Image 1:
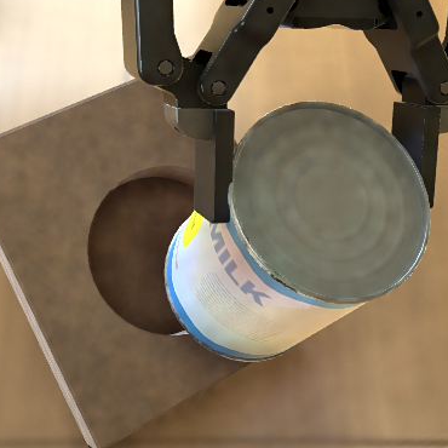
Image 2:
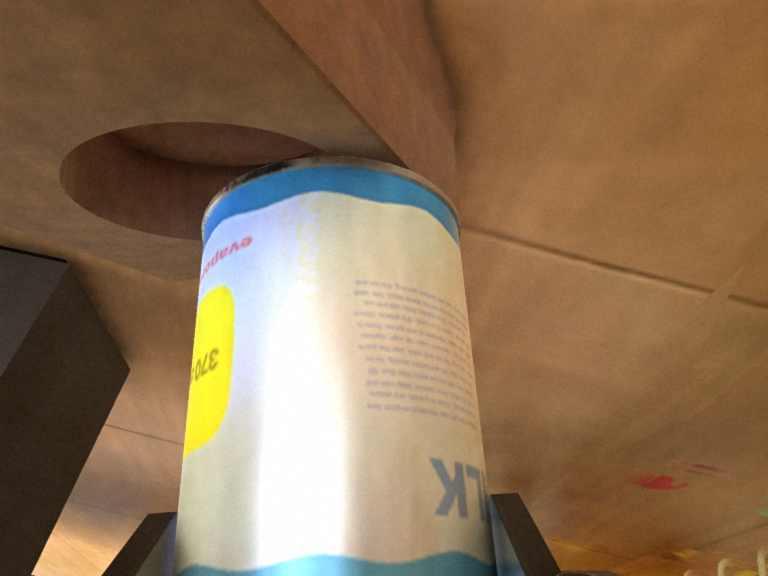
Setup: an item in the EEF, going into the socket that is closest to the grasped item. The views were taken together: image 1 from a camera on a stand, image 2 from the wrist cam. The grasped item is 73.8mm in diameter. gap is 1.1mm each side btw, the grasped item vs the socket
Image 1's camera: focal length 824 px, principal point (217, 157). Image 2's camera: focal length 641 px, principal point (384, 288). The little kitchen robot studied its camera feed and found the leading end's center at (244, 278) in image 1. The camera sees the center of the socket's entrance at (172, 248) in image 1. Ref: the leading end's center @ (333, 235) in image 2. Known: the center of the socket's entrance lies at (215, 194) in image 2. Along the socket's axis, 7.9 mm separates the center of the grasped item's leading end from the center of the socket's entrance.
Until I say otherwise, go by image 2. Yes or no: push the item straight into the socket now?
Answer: No. Swing the item's tail end 2° to the right and 12° away from the viewer, pivoting on its leading end. Shift the item 32.4 mm to the left and 11.1 mm toward the viewer. Then push it straight in.
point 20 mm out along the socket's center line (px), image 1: (184, 243)
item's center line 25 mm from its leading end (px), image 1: (262, 262)
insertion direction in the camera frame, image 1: [-0.30, 0.21, 0.93]
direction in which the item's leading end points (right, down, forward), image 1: [-0.27, 0.41, 0.87]
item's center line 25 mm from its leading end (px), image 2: (334, 313)
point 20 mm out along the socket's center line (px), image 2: (214, 264)
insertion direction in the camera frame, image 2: [-0.06, -0.96, 0.26]
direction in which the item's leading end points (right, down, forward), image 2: [-0.05, -0.89, 0.45]
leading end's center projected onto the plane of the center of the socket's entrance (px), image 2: (332, 210)
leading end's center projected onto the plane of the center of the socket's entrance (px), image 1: (238, 279)
